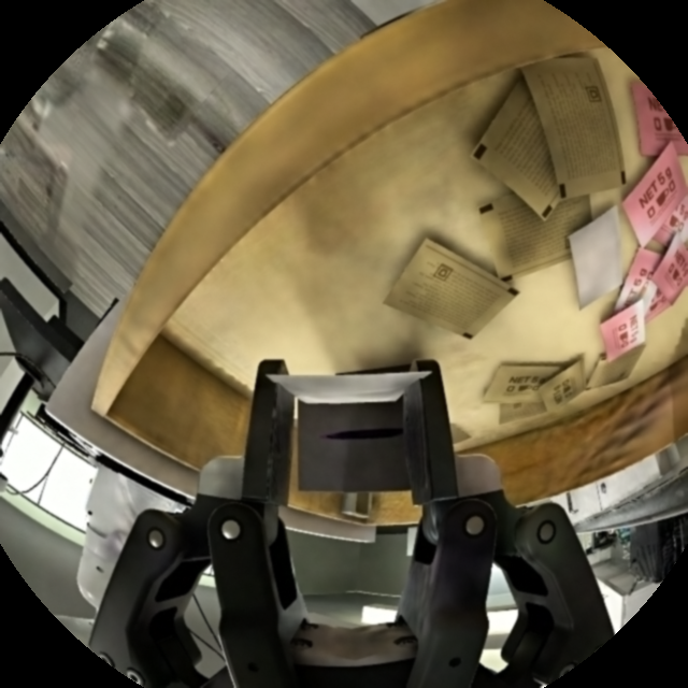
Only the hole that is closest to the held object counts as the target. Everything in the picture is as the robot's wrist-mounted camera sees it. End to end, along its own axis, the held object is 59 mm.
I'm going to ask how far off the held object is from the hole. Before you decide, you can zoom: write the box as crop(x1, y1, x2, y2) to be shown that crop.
crop(220, 250, 480, 510)
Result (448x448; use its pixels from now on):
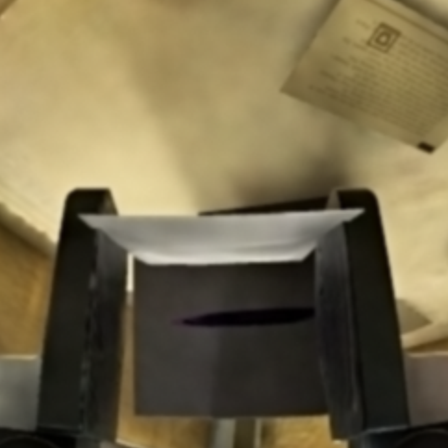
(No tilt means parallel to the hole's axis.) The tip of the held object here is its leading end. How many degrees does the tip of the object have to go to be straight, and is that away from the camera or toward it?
16.2°, toward the camera
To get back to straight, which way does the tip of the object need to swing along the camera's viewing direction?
Toward the camera
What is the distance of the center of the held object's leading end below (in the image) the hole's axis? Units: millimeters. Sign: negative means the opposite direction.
-10.3
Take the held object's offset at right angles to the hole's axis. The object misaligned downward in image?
No
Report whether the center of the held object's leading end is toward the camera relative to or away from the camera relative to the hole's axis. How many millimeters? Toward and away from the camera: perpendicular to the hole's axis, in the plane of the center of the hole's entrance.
away, 9.1 mm
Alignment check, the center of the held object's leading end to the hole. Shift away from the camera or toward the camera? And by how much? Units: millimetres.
toward, 9.1 mm
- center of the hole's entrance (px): (251, 317)
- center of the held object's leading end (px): (226, 262)
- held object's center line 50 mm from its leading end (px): (217, 227)
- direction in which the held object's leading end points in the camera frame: [0.05, 0.31, 0.95]
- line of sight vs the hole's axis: 14.6°
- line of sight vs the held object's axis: 6.0°
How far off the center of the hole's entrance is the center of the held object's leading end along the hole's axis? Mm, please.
Can't tell exactly from nearly end-on: probably 0 to 12 mm. A side view would help.
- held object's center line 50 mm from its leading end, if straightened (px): (131, 203)
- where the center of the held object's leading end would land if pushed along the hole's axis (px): (237, 269)
